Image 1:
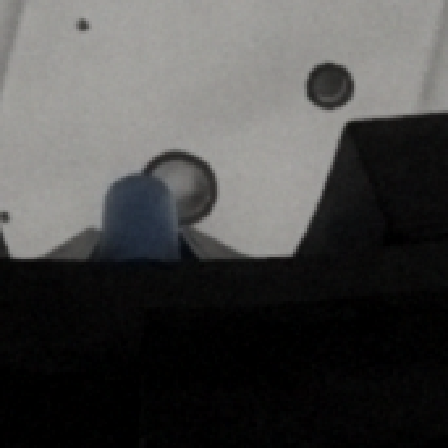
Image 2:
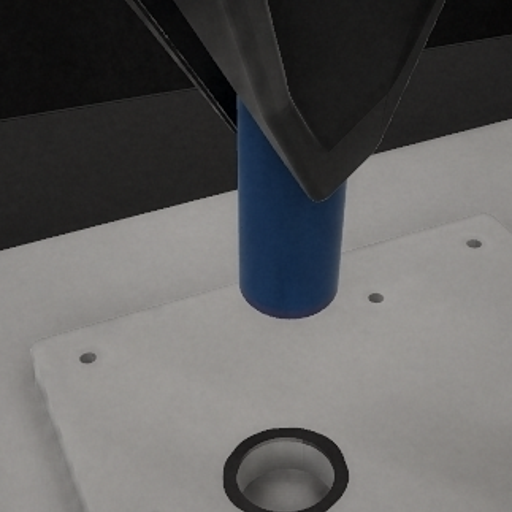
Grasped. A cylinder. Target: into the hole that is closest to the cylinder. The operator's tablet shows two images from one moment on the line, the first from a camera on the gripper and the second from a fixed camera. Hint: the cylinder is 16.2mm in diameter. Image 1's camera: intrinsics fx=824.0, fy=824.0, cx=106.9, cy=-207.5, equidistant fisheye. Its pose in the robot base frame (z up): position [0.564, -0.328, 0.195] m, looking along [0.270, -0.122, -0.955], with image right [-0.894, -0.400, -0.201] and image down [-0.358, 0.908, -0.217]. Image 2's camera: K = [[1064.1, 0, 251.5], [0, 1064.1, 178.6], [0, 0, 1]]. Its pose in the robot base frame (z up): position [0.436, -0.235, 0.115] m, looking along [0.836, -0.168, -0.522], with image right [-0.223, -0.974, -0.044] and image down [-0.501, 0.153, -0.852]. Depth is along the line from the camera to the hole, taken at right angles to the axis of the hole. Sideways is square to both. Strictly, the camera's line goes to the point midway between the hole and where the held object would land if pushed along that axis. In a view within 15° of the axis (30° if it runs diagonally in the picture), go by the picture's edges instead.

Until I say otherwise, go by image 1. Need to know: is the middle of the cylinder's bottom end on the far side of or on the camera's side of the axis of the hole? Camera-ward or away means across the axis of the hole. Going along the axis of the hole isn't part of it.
camera's side
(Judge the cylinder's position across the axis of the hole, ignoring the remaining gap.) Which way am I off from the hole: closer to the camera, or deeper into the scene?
Closer to the camera.
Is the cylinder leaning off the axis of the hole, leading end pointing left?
yes
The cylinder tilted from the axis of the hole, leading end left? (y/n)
yes
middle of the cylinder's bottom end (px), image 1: (139, 204)
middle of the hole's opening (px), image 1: (177, 190)
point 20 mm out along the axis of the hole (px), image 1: (168, 209)
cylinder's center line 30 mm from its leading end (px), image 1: (140, 255)
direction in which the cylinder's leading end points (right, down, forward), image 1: [0.03, 0.15, 0.99]
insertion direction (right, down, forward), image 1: [0.20, 0.22, 0.96]
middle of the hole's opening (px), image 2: (285, 473)
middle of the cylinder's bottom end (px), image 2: (288, 283)
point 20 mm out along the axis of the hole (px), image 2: (281, 387)
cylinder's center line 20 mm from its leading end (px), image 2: (291, 192)
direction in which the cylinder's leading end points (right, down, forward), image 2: [0.00, 0.74, 0.67]
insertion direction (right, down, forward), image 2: [0.04, 0.85, 0.52]
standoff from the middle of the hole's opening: 35.9 mm
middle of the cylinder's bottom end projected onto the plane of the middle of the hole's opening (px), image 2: (293, 443)
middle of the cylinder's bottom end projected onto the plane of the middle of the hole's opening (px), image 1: (160, 170)
